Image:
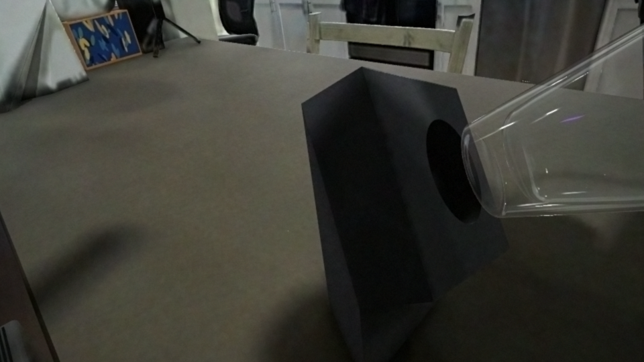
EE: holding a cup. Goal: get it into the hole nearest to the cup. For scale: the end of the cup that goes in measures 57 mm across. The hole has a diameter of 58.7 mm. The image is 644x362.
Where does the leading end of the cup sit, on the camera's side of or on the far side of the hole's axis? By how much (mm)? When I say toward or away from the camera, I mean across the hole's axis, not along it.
0.7 mm to the far side
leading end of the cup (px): (483, 170)
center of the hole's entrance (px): (455, 170)
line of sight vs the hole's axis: 68°
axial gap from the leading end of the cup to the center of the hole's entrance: 13.4 mm
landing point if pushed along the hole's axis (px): (458, 177)
